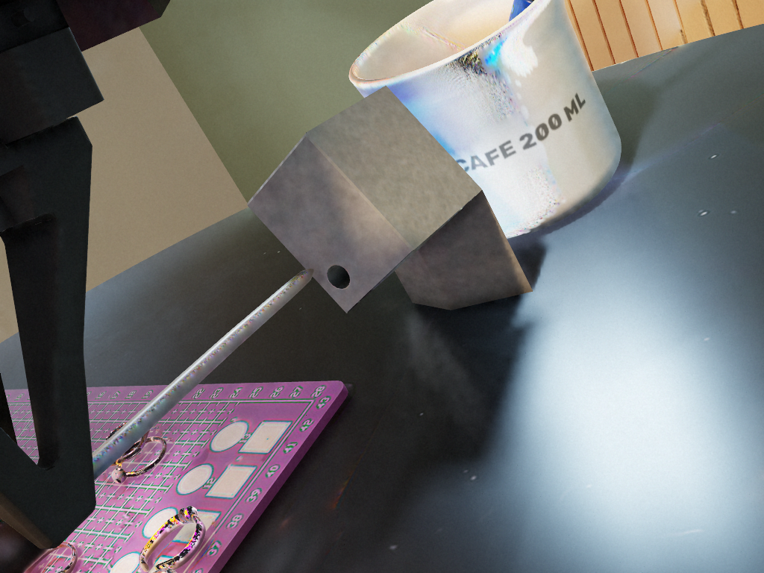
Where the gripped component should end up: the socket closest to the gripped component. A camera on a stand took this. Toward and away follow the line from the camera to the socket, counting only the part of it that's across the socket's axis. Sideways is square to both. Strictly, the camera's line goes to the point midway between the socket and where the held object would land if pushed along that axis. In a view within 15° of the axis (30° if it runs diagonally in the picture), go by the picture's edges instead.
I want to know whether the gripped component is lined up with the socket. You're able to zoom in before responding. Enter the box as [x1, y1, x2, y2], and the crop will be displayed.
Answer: [250, 190, 380, 320]
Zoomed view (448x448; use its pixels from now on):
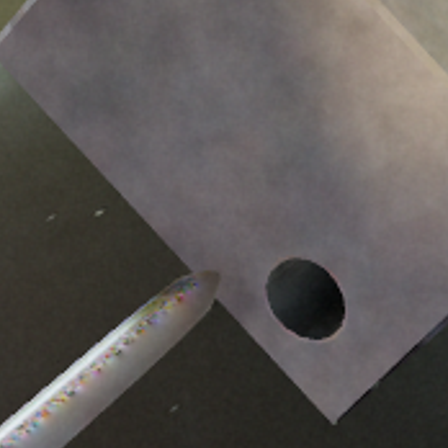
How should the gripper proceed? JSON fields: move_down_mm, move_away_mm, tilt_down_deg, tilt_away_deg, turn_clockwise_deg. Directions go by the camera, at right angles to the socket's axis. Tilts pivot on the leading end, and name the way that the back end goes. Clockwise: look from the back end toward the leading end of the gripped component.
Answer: {"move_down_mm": 6.1, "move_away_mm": -1.6, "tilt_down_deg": -2, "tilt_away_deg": -2, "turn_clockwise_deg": 0}
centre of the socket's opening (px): (305, 298)
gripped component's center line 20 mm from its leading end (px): (80, 391)
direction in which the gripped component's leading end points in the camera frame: [0.48, -0.46, 0.75]
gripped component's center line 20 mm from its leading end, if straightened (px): (81, 381)
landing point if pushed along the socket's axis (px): (247, 250)
